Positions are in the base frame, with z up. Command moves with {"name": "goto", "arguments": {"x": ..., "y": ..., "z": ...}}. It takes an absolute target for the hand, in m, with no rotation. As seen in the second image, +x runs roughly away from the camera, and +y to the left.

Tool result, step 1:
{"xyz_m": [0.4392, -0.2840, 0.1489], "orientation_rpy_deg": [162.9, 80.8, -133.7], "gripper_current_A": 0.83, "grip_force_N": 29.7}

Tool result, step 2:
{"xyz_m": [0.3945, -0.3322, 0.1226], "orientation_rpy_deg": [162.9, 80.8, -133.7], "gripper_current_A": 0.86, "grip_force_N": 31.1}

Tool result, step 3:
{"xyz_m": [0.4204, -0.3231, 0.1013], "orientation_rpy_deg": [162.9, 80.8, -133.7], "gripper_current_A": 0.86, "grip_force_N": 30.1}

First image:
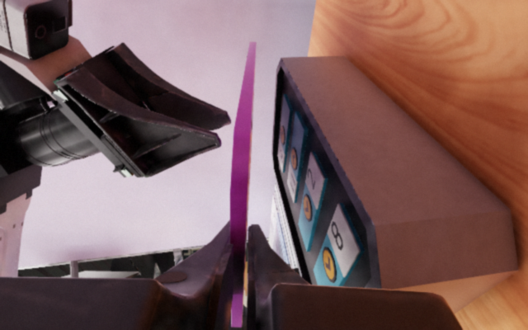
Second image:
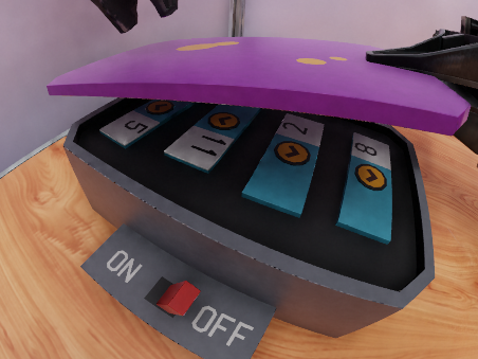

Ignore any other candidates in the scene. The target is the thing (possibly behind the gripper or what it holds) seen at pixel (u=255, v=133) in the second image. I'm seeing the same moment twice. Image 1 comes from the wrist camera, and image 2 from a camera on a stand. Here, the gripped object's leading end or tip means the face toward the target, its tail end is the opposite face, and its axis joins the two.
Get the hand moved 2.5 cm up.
{"name": "goto", "arguments": {"x": 0.4204, "y": -0.3231, "z": 0.1263}}
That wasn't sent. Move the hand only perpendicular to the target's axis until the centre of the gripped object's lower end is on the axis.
{"name": "goto", "arguments": {"x": 0.3982, "y": -0.3346, "z": 0.1013}}
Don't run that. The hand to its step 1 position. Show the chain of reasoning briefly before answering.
Now at [0.4204, -0.3231, 0.1013]
Move by [0.0188, 0.0391, 0.0476]
x: 0.4204 + 0.0188 = 0.4392
y: -0.3231 + 0.0391 = -0.2840
z: 0.1013 + 0.0476 = 0.1489
Answer: {"name": "goto", "arguments": {"x": 0.4392, "y": -0.2840, "z": 0.1489}}
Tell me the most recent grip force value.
30.1 N
